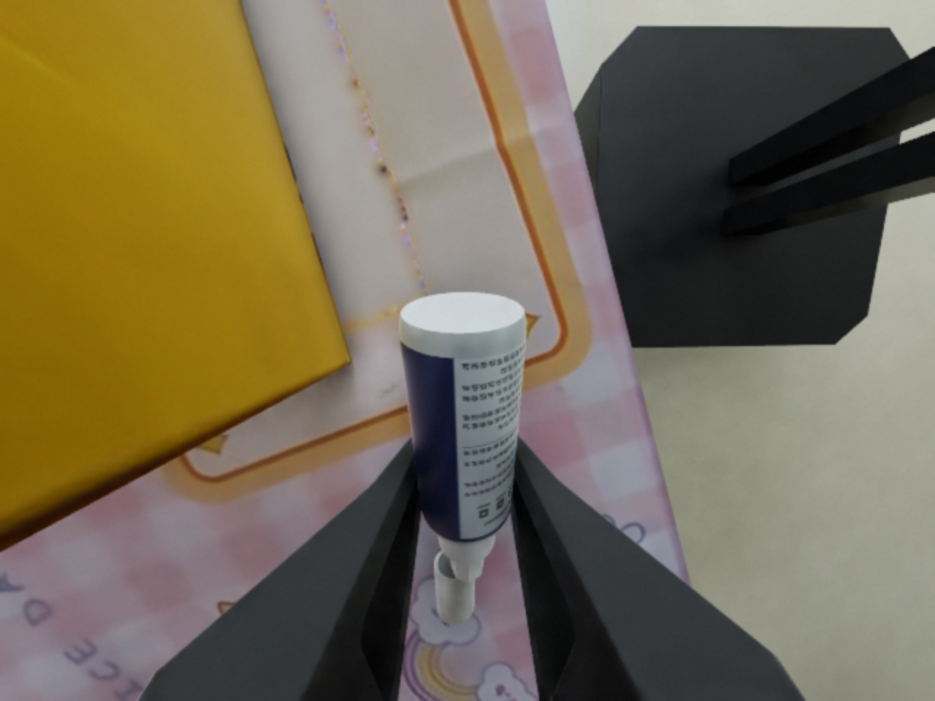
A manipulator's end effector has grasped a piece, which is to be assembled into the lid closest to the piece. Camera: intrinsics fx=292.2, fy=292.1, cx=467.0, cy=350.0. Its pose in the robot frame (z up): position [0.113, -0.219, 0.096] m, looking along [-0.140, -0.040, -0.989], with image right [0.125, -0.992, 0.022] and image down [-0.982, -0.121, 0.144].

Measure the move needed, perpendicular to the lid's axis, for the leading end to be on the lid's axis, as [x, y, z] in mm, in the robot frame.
[-0.7, 5.4, -6.0]

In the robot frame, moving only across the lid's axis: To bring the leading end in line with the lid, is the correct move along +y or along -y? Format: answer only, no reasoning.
+y

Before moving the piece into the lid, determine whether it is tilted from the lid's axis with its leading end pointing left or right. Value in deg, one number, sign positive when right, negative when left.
1

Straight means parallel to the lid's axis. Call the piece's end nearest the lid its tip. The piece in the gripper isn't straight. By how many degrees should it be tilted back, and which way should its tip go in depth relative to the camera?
19°, tip toward the camera

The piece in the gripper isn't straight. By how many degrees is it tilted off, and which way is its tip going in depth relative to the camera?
19°, tip away from the camera

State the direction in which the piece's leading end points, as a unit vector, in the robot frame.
[-0.94, -0.14, -0.32]

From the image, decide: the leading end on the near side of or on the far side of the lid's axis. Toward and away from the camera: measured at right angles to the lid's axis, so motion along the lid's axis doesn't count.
near side

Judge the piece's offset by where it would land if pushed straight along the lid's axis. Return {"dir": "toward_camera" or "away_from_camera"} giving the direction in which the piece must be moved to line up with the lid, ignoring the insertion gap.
{"dir": "away_from_camera"}

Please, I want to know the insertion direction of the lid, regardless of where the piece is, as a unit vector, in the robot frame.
[-0.99, -0.14, 0.00]
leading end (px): (467, 563)
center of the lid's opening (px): (454, 562)
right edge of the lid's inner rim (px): (472, 561)
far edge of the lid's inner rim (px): (454, 548)
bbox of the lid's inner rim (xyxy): [437, 548, 472, 578]
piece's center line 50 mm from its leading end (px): (465, 482)
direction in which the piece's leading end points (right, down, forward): [0.01, 0.89, 0.46]
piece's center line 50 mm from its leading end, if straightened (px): (466, 452)
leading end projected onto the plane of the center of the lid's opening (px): (467, 574)
